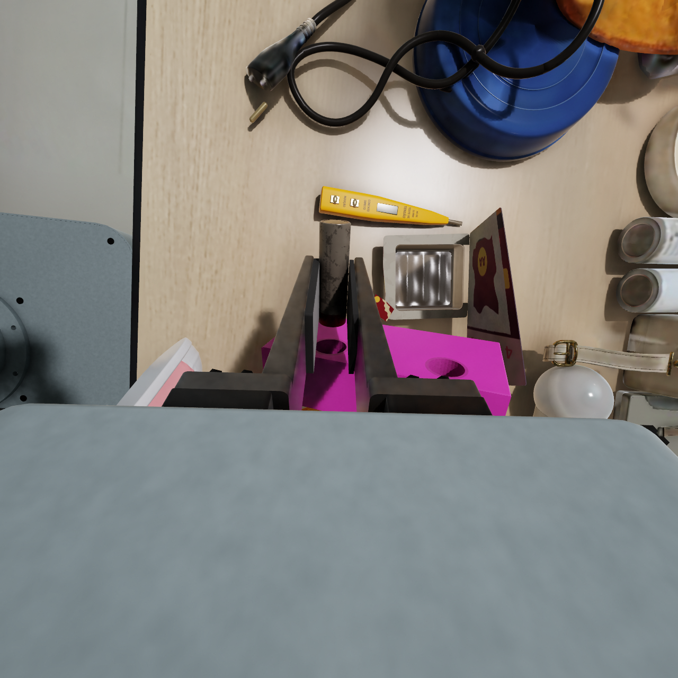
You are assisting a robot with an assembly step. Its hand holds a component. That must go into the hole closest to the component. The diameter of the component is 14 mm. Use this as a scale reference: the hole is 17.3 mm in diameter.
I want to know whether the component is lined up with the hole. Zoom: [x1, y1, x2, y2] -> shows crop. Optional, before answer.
[270, 210, 460, 400]
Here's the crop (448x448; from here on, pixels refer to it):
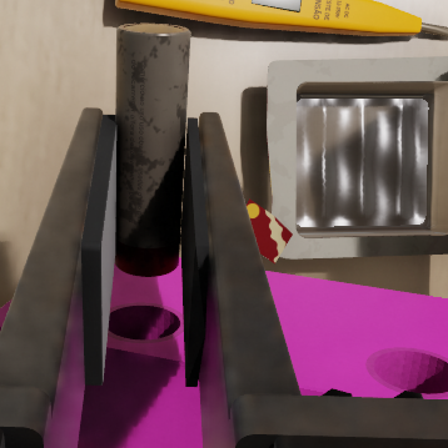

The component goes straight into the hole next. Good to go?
No. Move the component 2 mm to the far side. Then guide it straight in.
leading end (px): [146, 269]
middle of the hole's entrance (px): [142, 321]
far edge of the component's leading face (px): [146, 256]
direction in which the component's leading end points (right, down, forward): [-0.04, 0.89, 0.46]
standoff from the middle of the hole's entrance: 14 mm
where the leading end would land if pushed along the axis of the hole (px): [145, 325]
